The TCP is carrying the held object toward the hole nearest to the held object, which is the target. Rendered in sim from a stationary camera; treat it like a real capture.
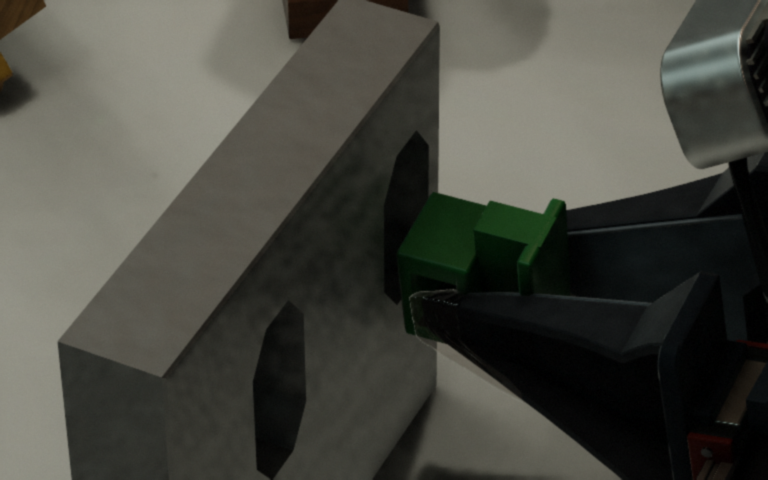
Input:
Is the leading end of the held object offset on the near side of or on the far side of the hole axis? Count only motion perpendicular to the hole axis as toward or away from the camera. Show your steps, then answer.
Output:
Leading end at [417, 261], hole at [406, 219]
Gap along the axis ≈ 4.3 mm
Pushed straight in, it lands at [400, 256]
Its miss has a component of 5.8 px to the far side
Scale that way ≈ 1.4 px/mm
Offset = 5.8 / 1.4 = 4.1 mm
Final answer: far side
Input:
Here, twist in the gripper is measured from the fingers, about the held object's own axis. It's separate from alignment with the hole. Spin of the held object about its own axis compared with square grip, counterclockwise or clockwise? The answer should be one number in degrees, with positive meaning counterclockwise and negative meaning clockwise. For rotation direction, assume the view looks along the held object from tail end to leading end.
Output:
6
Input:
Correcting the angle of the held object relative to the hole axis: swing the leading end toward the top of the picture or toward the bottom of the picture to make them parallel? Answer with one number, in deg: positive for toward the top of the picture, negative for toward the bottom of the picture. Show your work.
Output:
Leading end at [417, 261]
20 mm back along its center line: [496, 283]
If it were straight, that would be at [495, 287]
The difference has a component of 4.1 px toward the top of the picture
At about 4.35 px/mm, that's 4.1 / 4.35 = 0.9 mm
Its tail end leans asin(0.9 / 20) = 3° that way, so its leading end points toward the bottom of the picture
Final answer: 3
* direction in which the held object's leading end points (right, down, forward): [-0.91, -0.24, 0.33]
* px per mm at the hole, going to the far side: 1.4
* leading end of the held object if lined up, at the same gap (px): [423, 224]
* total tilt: 3°
